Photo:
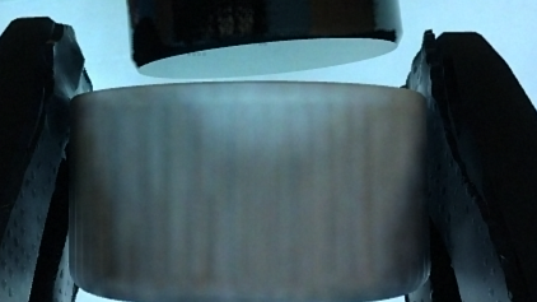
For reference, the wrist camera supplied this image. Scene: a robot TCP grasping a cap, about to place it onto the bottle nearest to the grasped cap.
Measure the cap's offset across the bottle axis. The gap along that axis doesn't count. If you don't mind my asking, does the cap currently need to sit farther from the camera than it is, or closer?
farther
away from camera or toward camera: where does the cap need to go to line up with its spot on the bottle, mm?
away from camera, 4.4 mm
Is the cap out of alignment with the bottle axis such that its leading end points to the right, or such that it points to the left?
right
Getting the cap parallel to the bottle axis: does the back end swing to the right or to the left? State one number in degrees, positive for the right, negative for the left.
5
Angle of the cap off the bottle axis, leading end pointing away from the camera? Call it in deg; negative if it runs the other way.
1
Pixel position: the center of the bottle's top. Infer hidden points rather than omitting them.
[266, 60]
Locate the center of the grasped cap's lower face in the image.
[246, 100]
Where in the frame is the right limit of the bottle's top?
[404, 47]
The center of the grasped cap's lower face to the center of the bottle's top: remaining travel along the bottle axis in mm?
3.8 mm
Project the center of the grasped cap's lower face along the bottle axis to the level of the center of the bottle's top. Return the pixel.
[242, 57]
